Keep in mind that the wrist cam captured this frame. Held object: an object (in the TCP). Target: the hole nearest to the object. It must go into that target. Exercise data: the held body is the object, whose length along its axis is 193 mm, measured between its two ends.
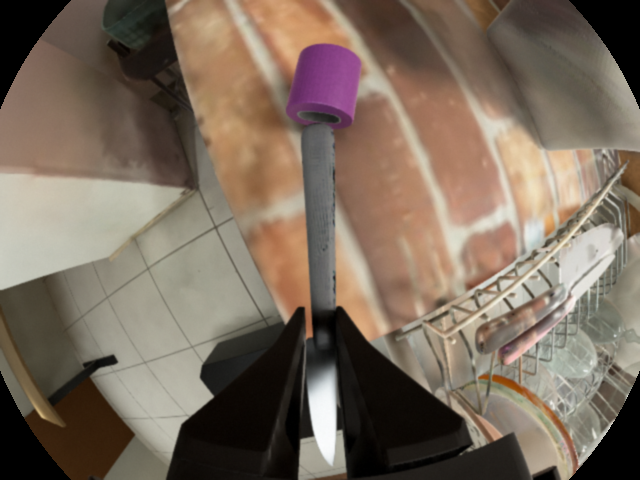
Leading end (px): (317, 124)
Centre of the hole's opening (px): (319, 117)
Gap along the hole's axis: 4.1 mm
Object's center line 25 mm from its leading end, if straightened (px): (307, 176)
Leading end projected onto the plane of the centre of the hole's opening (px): (318, 117)
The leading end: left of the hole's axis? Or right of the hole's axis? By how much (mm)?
0.2 mm left
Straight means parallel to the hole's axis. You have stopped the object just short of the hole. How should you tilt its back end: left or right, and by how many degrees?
Left, 10.9°
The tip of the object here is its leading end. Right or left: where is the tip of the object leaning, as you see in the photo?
left
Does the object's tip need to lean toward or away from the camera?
It needs to lean toward the camera.
